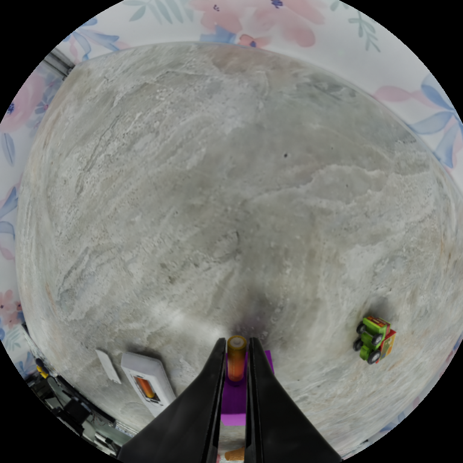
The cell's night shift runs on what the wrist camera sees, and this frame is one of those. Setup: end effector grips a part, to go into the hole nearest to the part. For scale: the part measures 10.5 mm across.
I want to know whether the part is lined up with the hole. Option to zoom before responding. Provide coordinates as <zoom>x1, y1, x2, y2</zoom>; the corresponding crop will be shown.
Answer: <zoom>190, 320, 290, 420</zoom>
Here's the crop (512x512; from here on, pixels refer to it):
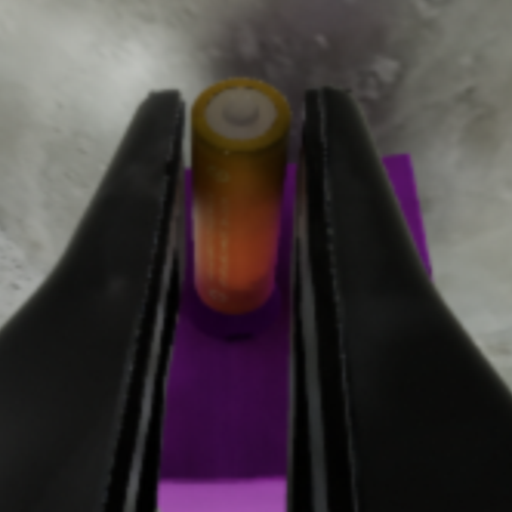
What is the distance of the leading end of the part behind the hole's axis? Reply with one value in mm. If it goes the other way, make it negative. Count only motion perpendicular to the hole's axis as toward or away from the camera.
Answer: 2.0
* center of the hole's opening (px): (233, 301)
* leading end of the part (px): (234, 285)
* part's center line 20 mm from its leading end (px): (237, 218)
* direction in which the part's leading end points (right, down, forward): [0.00, 0.96, 0.29]
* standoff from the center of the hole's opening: 1.6 mm
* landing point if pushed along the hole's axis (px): (235, 290)
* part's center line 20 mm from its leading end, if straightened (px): (226, 216)
